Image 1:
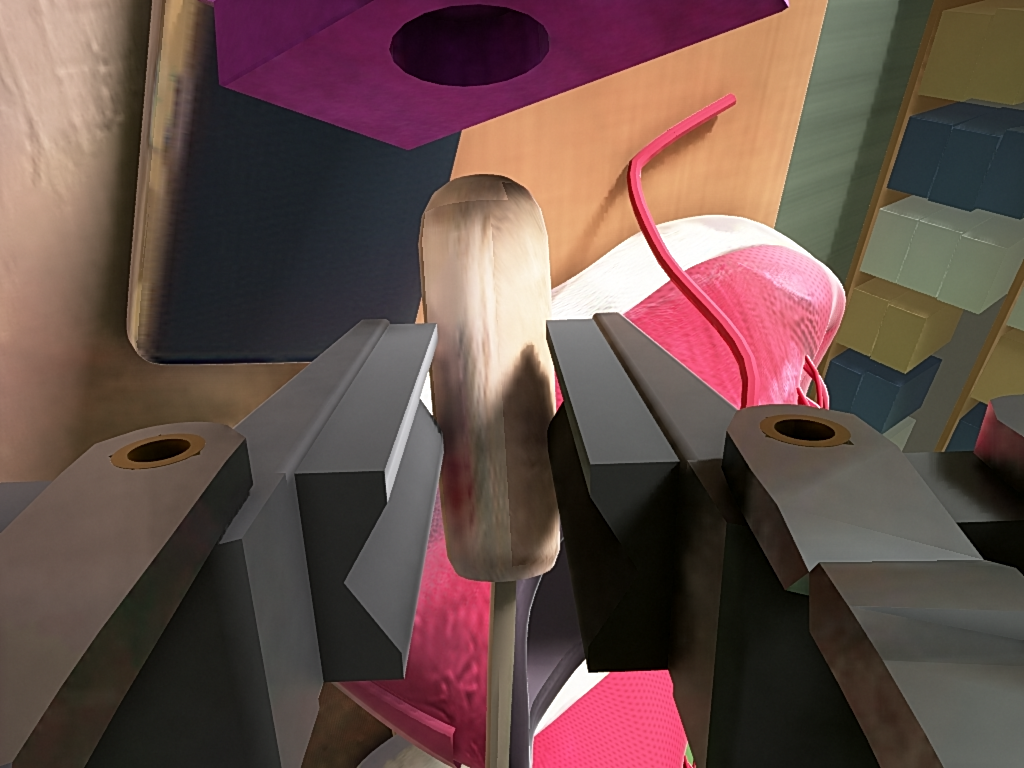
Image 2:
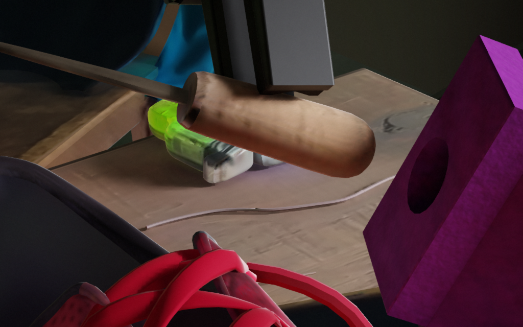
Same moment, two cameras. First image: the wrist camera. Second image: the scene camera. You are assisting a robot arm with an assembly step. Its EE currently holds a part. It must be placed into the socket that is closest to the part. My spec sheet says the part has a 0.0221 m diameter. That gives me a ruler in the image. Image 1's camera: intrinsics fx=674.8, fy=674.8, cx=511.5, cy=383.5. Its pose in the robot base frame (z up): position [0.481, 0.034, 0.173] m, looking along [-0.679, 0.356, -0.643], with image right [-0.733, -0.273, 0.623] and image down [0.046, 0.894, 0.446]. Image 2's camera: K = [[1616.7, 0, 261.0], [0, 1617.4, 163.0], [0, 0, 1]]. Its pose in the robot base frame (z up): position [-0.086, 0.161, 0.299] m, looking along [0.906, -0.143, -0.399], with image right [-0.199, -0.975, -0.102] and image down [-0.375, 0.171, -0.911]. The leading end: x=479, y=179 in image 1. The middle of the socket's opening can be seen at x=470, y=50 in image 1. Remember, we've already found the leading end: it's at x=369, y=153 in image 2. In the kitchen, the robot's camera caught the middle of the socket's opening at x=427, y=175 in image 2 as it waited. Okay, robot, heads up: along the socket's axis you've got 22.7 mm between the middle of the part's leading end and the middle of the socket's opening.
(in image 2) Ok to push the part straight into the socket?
Yes. It's lined up and straight, so guide it straight in.
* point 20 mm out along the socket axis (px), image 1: x=478, y=164
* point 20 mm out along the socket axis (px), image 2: x=376, y=157
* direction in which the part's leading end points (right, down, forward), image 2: [0.90, 0.27, 0.33]
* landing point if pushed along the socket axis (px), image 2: x=427, y=173
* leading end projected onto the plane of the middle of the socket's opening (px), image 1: x=470, y=48
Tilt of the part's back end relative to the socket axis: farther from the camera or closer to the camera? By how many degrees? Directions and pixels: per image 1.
farther, 1.9 deg
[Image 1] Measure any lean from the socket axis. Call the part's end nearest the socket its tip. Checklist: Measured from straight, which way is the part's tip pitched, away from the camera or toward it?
The tip is pitched 1.9° toward the camera.
